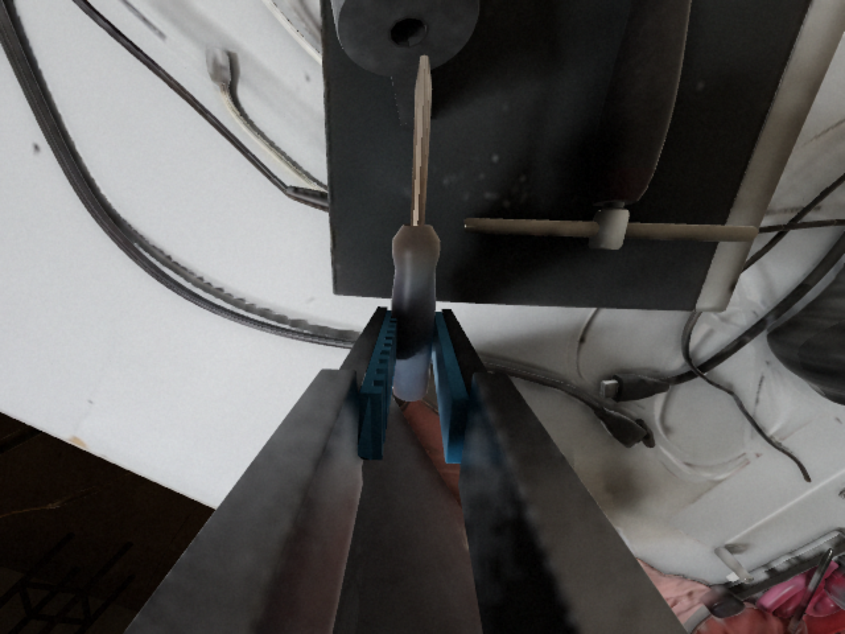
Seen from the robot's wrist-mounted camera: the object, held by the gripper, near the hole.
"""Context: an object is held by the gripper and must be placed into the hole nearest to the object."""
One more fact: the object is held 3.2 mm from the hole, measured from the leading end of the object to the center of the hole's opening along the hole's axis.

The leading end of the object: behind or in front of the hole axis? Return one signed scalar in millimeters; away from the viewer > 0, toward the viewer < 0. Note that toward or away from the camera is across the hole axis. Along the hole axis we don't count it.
2
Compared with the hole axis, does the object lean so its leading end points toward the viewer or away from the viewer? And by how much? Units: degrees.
Toward, 8 degrees
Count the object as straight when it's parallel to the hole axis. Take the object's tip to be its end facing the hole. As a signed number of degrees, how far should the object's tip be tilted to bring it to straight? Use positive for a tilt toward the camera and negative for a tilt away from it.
-8°
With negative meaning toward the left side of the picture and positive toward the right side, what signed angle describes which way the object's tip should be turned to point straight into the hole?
-11°
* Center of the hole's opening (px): [408, 33]
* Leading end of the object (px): [424, 54]
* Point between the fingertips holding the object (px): [413, 330]
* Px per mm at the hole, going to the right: 4.7
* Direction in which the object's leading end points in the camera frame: [0.05, -0.89, -0.45]
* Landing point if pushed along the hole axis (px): [422, 36]
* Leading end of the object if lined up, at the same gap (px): [410, 51]
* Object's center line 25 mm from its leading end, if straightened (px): [437, 178]
